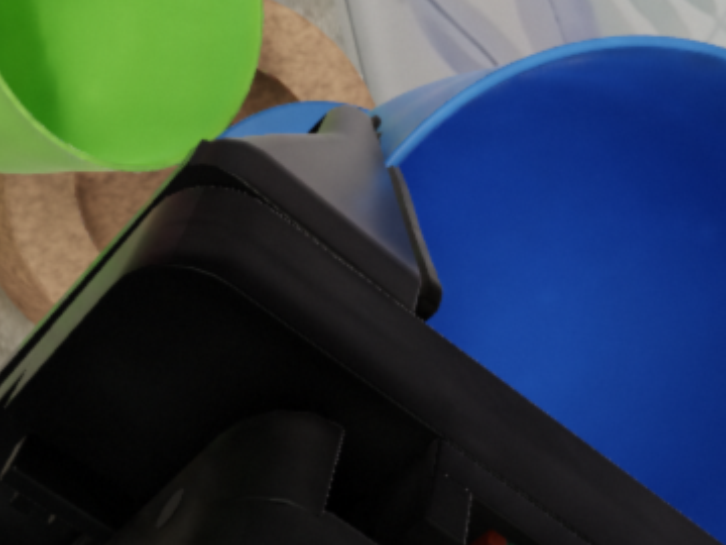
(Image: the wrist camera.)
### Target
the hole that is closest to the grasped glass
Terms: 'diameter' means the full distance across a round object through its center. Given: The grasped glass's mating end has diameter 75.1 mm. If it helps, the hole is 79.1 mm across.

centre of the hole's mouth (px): [203, 179]
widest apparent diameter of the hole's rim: 252 px
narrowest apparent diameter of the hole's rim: 249 px
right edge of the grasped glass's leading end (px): [468, 255]
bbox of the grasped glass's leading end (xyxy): [157, 102, 467, 419]
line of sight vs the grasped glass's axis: 14 deg
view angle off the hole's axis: 7 deg
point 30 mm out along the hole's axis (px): [212, 186]
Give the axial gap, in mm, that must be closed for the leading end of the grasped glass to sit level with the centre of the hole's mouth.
Hard to tell when looking along the axis: probably 107 to 151 mm. A look from the side would settle it.
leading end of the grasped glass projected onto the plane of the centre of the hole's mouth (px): [252, 212]
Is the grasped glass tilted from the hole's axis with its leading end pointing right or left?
left
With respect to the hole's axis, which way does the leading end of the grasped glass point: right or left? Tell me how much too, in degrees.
left, 3 deg
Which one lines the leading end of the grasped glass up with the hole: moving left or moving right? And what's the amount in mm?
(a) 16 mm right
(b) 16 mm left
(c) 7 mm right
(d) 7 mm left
b
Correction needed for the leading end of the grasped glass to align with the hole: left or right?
left
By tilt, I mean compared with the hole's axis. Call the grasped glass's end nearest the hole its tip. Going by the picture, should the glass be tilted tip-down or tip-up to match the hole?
tip-up
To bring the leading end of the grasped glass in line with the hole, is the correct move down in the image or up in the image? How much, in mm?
up, 11 mm
